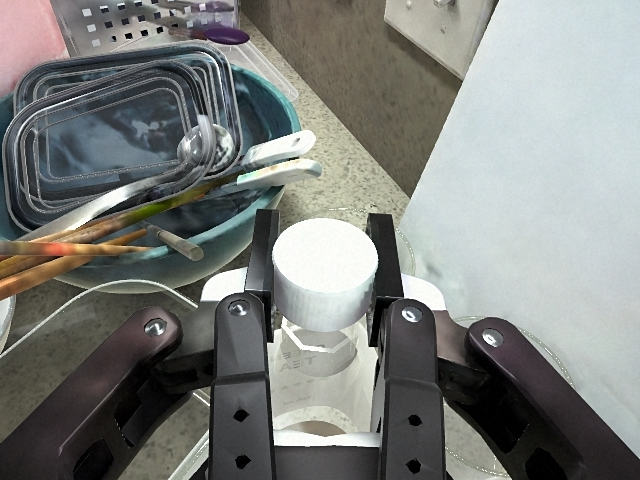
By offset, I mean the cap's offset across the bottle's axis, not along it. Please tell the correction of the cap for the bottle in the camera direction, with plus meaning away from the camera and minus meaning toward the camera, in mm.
-5.0 mm

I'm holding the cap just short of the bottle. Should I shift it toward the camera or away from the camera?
I should shift it toward the camera.

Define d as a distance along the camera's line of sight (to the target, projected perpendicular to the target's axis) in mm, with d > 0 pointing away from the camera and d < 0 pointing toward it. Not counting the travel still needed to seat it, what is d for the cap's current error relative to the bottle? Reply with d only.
5.0

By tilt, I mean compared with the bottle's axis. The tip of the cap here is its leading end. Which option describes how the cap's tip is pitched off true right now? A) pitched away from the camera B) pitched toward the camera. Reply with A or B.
B

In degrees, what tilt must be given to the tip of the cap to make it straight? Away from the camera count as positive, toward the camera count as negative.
+5°

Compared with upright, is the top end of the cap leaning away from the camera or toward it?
away
